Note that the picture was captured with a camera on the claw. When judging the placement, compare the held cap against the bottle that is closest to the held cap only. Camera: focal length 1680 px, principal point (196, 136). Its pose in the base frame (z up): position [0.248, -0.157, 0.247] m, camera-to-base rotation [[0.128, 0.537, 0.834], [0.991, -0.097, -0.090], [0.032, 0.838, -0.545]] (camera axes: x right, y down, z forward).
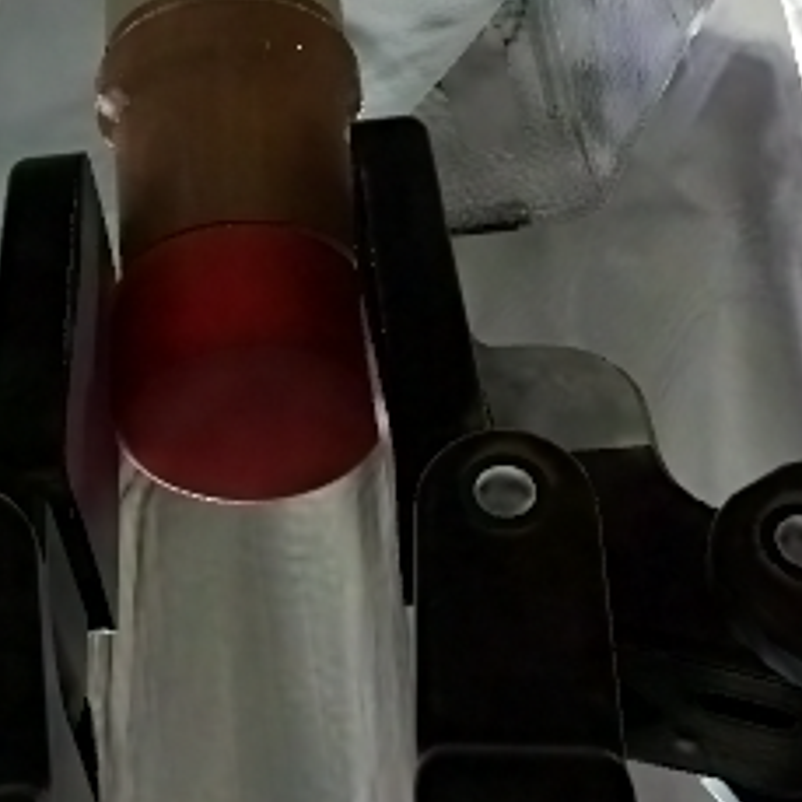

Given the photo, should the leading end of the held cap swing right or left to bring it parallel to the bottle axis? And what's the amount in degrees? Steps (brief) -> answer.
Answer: Leading end at (240, 316)
10 mm back along its center line: (242, 406)
If it were straight, that would be at (245, 417)
The difference has a component of 1.9 px left
At about 11.44 px/mm, that's 1.9 / 11.44 = 0.2 mm
Its tail end leans asin(0.2 / 10) = 1° that way, so its leading end points right
Answer: Left, 1 degree
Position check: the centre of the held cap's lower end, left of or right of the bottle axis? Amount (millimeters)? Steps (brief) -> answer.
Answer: Leading end at (240, 316), bottle at (241, 281)
Gap along the axis ≈ 3.8 mm
Pushed straight on, it lands at (238, 279)
Its miss has a component of 3.1 px left
Scale that way ≈ 10.82 px/mm
Offset = 3.1 / 10.82 = 0.3 mm
Answer: Left, 0.3 mm
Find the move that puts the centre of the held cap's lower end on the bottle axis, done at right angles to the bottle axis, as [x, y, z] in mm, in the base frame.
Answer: [0.5, 0.3, 0.0]
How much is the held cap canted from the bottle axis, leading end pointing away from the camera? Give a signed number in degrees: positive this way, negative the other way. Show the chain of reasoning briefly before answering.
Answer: Leading end at (240, 316)
10 mm back along its center line: (242, 406)
If it were straight, that would be at (245, 417)
The difference has a component of 9.5 px closer to the camera
At about 4.65 px/mm, that's 9.5 / 4.65 = 2.0 mm
Its tail end leans asin(2.0 / 10) = 12° that way, so its leading end points farther from the camera
Answer: 12
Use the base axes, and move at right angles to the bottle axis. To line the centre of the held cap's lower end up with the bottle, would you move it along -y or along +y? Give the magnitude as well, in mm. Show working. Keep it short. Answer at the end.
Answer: Move right ≈ 0.3 mm, along [0.08, 1.00, 0.00]
Move farther from the camera ≈ 0.4 mm, along [1.00, -0.08, 0.00]
y: 0.3 × 1.0 + 0.4 × -0.08 = 0.3 mm
Answer: +y, 0.3 mm
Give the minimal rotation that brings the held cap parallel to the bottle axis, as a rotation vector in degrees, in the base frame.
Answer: [0, 12, 0]
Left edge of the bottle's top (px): (118, 287)
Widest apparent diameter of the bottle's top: 242 px
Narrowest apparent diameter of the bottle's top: 115 px
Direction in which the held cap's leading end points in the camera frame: [-0.01, -0.71, 0.70]
